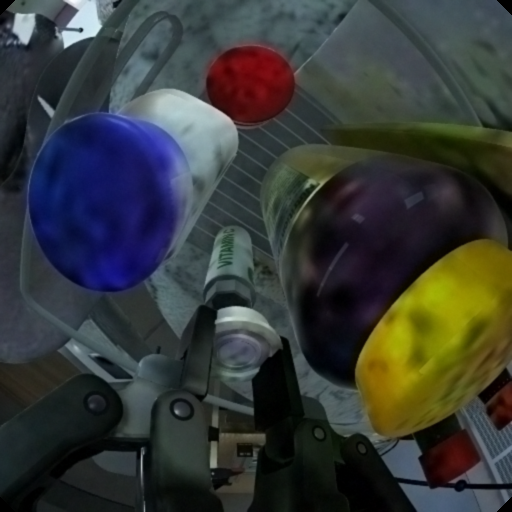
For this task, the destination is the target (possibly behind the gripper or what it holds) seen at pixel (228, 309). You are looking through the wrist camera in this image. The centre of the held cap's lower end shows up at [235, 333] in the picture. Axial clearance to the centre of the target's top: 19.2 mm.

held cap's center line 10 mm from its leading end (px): [236, 350]
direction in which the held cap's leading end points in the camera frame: [-0.09, -0.39, 0.91]
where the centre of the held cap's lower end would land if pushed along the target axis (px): [236, 304]
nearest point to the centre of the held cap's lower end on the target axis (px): [227, 337]
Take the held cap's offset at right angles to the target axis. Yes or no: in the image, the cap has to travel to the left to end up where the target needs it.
Yes
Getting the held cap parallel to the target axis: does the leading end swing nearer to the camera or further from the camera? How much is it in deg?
nearer, 4°
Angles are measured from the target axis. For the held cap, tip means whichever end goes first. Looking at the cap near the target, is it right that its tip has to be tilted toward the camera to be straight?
Yes
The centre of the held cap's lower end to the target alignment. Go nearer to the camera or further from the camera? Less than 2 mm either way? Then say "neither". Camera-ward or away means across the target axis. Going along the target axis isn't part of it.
further
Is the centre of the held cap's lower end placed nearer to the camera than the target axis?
yes
